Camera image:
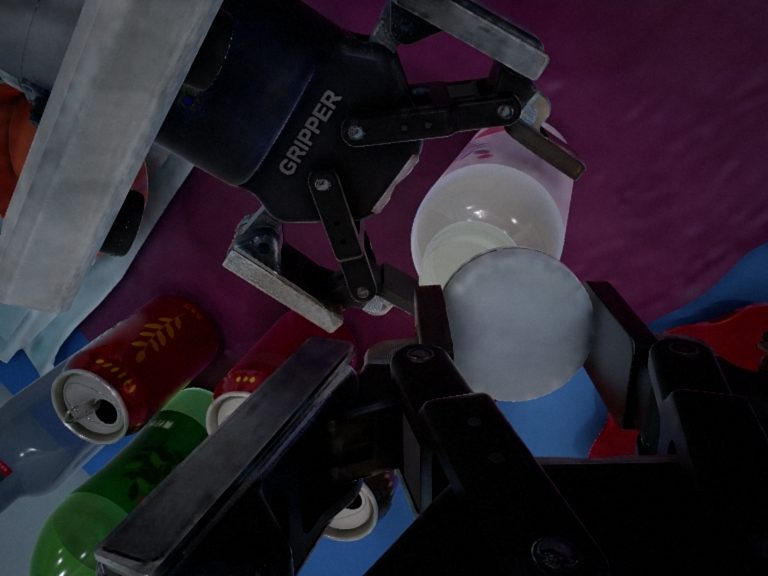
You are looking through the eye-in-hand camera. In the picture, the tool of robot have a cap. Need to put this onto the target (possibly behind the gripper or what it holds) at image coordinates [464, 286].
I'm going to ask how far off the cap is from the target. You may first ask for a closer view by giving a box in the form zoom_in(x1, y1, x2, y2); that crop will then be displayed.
zoom_in(320, 0, 750, 430)
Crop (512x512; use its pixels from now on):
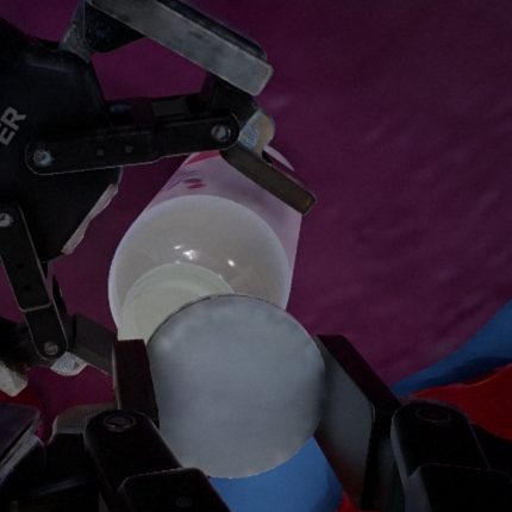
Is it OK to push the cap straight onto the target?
No. Tilt the cap's tail end 11.6° left and 10.5° farther from the camera, pivoting on its leading end. Shift the cap 16.0 mm left and 25.1 mm farther from the camera. Then guide it straight on.
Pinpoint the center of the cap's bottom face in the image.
(225, 377)
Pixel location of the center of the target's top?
(172, 340)
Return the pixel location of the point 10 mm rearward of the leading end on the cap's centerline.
(232, 394)
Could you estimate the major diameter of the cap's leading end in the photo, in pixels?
179
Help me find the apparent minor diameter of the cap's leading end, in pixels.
164
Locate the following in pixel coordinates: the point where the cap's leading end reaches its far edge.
(201, 455)
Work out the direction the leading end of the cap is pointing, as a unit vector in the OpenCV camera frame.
[0.04, -0.30, 0.95]
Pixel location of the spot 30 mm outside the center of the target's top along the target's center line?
(154, 384)
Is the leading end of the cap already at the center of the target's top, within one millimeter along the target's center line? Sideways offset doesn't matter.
no
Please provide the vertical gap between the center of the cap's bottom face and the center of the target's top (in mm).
61.8
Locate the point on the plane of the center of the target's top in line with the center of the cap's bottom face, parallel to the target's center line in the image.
(248, 284)
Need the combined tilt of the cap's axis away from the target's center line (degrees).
15.6
